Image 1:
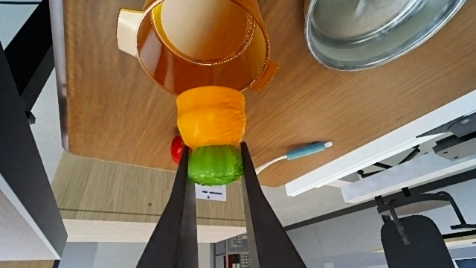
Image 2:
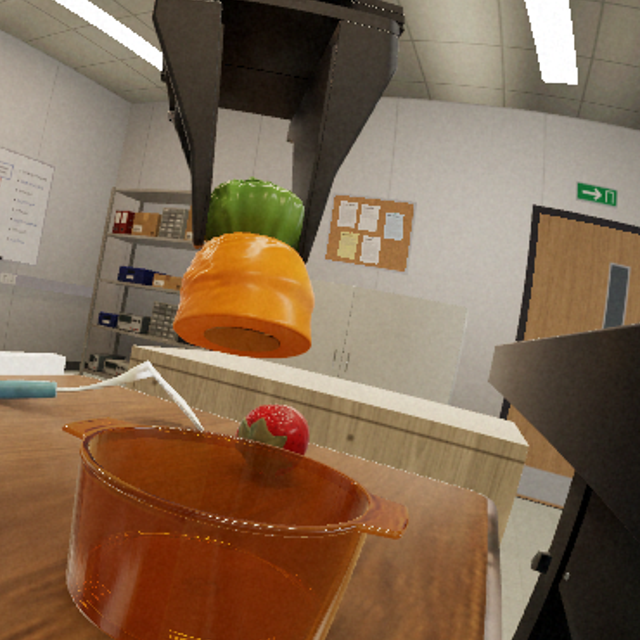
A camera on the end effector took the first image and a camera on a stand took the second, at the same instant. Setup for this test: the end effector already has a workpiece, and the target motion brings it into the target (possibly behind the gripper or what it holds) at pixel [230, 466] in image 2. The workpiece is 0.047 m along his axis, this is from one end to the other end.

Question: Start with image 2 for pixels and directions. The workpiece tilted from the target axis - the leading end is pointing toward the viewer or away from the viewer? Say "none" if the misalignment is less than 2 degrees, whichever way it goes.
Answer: toward
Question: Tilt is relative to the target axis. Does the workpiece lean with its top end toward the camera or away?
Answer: away
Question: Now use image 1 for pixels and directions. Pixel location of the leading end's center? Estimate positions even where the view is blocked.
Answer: [211, 100]
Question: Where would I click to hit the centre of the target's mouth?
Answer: [204, 58]
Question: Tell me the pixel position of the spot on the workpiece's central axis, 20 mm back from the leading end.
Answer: [212, 134]
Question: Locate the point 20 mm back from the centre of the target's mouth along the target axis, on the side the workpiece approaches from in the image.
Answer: [203, 81]
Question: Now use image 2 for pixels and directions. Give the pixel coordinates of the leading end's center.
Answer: [241, 340]
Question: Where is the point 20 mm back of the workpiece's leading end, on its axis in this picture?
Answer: [250, 272]
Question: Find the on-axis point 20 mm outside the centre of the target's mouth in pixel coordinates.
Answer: [246, 396]
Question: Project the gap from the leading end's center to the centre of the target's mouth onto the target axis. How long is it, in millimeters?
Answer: 34.5 mm
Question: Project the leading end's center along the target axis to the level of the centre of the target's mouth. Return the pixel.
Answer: [215, 463]
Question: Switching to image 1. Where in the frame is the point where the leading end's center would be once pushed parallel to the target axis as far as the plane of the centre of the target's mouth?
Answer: [211, 59]
